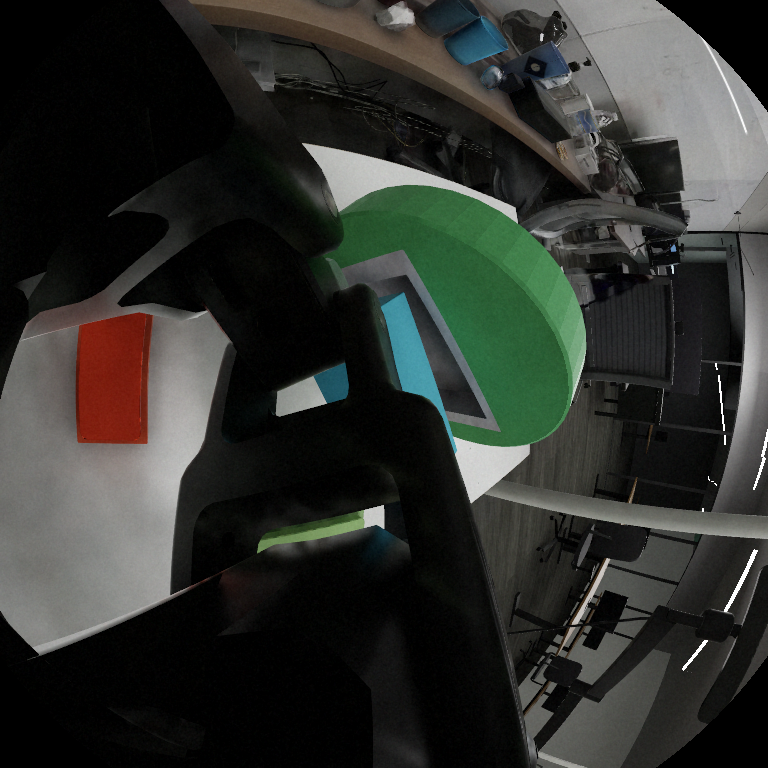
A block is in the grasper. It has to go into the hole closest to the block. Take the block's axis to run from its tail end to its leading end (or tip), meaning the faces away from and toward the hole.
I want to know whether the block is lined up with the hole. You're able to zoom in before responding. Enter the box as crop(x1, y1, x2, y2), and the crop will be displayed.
crop(300, 150, 600, 450)
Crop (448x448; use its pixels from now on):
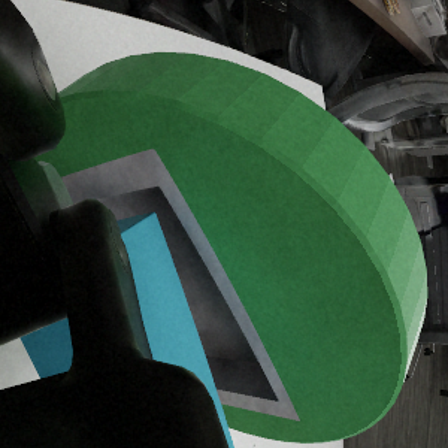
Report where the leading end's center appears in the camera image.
(147, 344)
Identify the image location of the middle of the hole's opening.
(173, 307)
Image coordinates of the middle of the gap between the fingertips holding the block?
(126, 368)
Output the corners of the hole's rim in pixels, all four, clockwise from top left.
(57, 209), (159, 185), (279, 401), (181, 382)
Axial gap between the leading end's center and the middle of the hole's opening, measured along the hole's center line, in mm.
13 mm
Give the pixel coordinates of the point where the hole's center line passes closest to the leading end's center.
(146, 344)
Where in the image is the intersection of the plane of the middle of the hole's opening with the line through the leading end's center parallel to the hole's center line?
(174, 308)
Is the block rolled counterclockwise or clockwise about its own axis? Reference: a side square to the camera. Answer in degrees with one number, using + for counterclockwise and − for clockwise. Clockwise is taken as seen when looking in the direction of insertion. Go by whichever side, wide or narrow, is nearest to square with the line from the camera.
-33
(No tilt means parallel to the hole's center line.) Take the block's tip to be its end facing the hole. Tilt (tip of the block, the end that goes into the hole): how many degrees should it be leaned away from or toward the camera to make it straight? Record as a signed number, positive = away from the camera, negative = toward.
-18°
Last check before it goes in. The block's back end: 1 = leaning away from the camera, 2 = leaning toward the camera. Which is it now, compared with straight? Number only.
2
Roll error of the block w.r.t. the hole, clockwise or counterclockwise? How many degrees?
1° clockwise
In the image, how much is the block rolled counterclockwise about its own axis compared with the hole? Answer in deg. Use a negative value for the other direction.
-1
